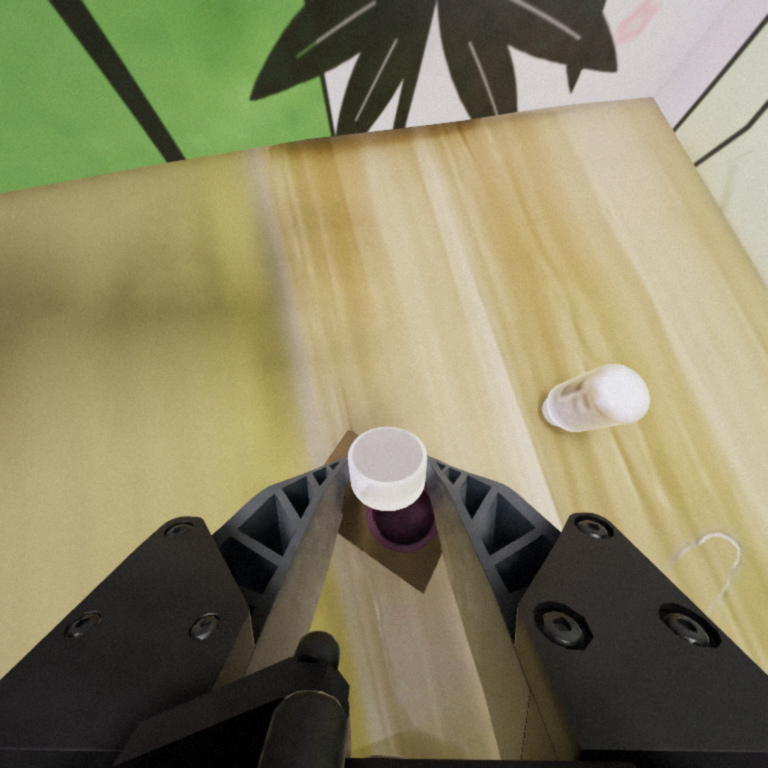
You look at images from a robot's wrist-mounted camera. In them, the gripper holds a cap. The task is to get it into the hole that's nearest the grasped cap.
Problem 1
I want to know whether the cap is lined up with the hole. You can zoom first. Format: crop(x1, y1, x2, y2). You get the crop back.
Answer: crop(340, 400, 530, 590)
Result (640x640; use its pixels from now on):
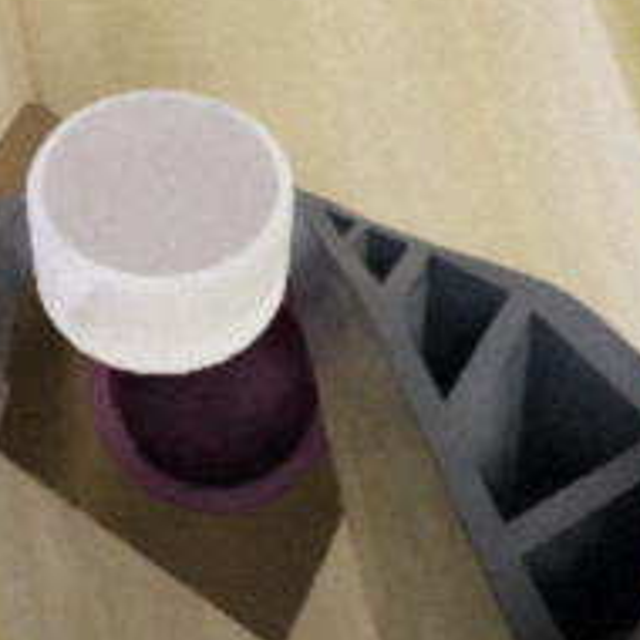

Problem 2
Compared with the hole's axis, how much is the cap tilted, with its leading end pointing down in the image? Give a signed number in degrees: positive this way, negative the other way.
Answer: 22

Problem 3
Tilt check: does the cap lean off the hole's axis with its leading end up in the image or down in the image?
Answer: down

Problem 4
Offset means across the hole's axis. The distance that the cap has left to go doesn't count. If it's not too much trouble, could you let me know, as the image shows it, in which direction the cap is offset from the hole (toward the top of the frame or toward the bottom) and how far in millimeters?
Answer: Toward the top of the frame, 3.5 mm

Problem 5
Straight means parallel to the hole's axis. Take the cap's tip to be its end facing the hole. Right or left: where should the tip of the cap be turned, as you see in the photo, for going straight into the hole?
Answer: right

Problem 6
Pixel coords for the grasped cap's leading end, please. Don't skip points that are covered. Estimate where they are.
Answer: (161, 265)

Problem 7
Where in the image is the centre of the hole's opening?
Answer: (212, 369)

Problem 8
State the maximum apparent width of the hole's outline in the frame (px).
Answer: 225 px

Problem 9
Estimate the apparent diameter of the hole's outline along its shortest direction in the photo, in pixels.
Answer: 211 px

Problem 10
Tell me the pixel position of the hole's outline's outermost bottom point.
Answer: (216, 488)

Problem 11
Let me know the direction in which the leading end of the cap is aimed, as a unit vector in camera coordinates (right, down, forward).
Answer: [0.02, 0.81, 0.58]

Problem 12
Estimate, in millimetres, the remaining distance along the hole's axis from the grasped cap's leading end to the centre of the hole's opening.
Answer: Can't tell exactly from nearly end-on: roughly 29 to 46 mm. A look from the side would settle it.

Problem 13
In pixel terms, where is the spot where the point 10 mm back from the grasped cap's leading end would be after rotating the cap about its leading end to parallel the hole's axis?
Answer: (151, 237)

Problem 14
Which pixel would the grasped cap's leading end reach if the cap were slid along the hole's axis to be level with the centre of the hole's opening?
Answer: (191, 343)

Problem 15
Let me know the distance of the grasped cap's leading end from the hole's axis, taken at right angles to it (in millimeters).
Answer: 4.6 mm
